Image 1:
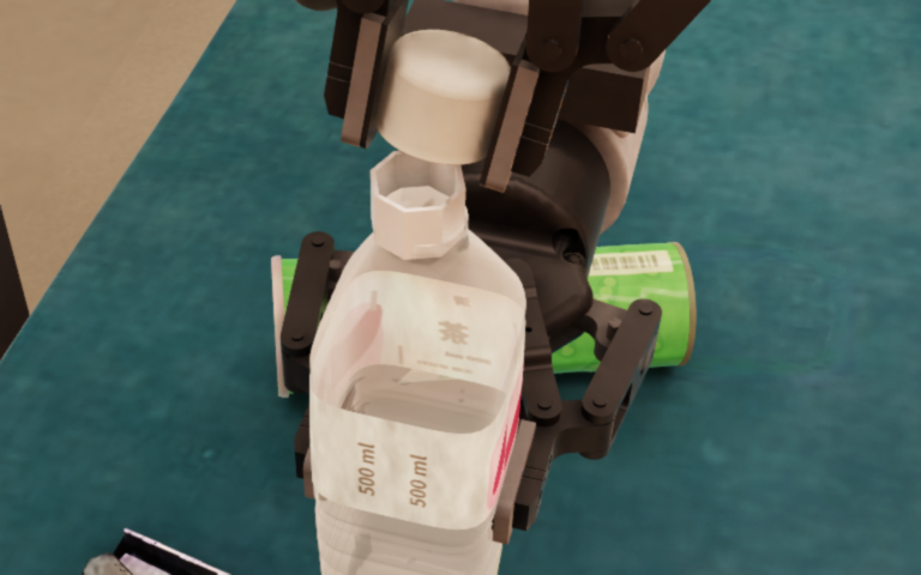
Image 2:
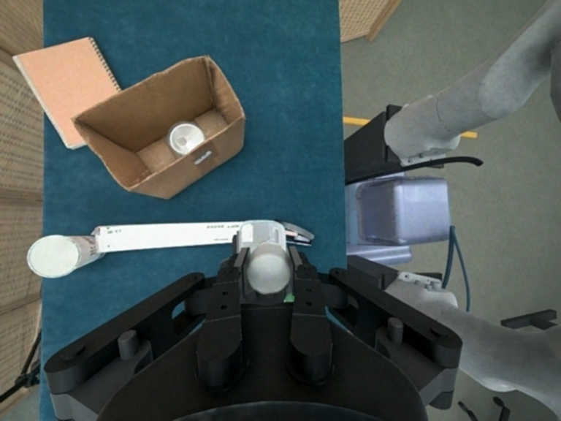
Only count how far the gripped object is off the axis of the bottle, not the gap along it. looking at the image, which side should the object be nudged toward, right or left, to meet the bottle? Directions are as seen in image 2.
right
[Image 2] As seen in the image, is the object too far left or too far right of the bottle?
Too far left
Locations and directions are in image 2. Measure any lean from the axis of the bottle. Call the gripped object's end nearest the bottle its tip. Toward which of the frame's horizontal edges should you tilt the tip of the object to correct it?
Toward the bottom edge
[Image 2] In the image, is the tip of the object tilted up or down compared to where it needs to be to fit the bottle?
up
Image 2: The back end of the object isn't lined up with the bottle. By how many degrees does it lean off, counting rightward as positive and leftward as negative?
-8°
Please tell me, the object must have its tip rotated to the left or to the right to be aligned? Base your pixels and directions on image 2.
To the left.
